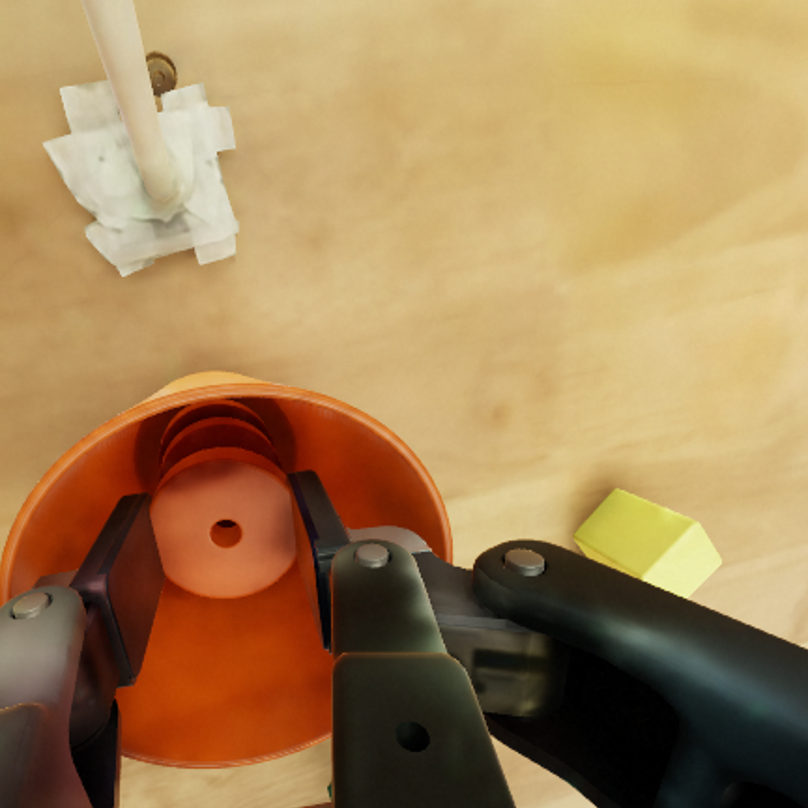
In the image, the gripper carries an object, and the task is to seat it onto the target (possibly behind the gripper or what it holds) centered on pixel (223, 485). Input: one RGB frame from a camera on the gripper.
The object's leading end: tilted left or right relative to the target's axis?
right
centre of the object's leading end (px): [226, 515]
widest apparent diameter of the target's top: 126 px
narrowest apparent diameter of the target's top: 114 px
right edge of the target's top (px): [284, 473]
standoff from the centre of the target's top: 2.0 cm
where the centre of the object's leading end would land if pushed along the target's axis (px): [220, 485]
